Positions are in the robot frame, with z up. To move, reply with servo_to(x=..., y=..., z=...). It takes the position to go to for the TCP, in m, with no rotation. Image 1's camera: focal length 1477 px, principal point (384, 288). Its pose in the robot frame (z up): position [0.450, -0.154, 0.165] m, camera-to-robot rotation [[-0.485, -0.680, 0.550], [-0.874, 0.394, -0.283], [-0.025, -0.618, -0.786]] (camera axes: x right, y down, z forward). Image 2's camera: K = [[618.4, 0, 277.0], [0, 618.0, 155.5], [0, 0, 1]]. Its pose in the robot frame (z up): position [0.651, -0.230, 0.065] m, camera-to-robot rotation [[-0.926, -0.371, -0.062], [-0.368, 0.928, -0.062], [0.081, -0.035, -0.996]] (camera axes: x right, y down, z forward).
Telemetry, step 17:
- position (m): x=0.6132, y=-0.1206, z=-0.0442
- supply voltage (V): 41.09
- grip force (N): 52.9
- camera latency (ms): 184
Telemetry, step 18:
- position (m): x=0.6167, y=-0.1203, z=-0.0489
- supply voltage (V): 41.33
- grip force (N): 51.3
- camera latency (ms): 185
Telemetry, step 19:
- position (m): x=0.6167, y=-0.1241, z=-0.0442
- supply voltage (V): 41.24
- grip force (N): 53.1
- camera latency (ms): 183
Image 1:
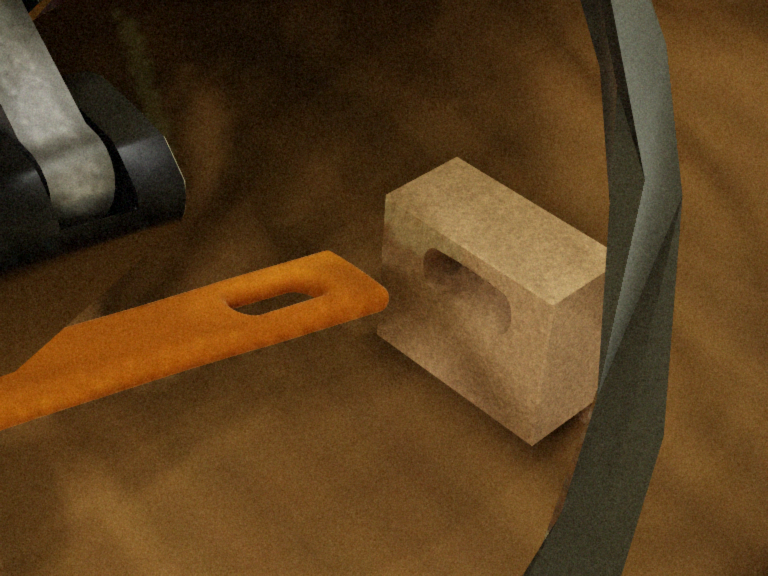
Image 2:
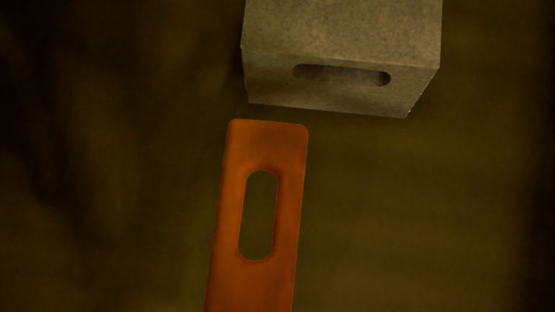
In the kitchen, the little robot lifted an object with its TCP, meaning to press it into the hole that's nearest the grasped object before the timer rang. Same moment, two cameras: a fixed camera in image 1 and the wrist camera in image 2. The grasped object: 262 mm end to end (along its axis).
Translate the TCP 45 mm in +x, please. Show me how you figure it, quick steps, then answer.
Now at x=0.6167, y=-0.1241, z=-0.0442
Move by x=0.0450, y=0.0000, z=0.0000
x: 0.6167 + 0.0450 = 0.6617
y: -0.1241 + 0.0000 = -0.1241
z: -0.0442 + 0.0000 = -0.0442
=> servo_to(x=0.6617, y=-0.1241, z=-0.0442)
